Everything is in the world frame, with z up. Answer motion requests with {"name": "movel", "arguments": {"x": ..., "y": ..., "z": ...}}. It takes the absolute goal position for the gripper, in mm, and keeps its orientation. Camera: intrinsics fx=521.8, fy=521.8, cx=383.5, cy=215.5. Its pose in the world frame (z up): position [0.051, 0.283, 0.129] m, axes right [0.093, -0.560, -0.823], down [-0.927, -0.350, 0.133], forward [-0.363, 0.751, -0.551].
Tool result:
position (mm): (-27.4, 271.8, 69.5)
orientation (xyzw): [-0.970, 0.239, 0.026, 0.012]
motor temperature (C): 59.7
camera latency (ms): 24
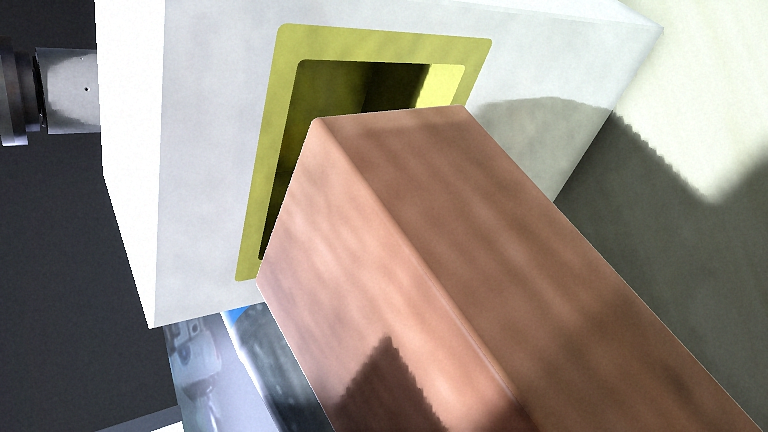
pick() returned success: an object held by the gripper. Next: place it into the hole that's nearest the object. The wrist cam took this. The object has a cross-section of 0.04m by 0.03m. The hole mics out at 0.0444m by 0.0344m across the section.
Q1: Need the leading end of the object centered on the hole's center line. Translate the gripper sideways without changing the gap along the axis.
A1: {"name": "movel", "arguments": {"x": -28.4, "y": 272.2, "z": 63.3}}

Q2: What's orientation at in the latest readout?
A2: [-0.970, 0.239, 0.026, 0.012]

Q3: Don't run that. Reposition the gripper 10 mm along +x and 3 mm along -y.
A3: {"name": "movel", "arguments": {"x": -17.4, "y": 268.8, "z": 69.5}}
